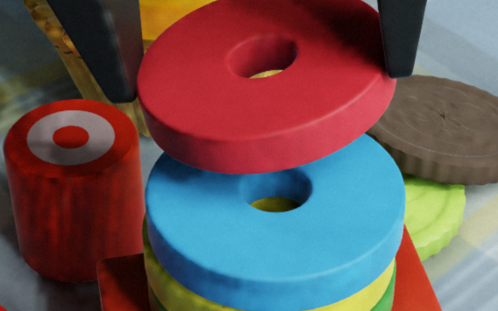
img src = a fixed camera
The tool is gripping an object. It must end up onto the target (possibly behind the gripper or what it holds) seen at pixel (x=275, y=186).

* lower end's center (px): (270,92)
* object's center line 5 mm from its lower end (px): (265,69)
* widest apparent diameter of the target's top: 262 px
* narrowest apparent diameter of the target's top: 171 px
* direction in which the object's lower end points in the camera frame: [0.17, 0.77, 0.62]
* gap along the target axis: 9.5 mm
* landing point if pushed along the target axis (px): (270,135)
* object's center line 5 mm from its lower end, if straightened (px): (270,68)

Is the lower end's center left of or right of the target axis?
left

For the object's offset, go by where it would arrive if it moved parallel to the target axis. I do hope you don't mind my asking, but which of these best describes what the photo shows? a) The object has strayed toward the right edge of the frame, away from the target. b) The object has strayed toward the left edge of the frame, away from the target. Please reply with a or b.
b

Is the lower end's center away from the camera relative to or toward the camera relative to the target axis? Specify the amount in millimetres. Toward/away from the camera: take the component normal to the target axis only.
away, 13.9 mm

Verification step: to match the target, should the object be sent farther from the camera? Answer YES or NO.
NO
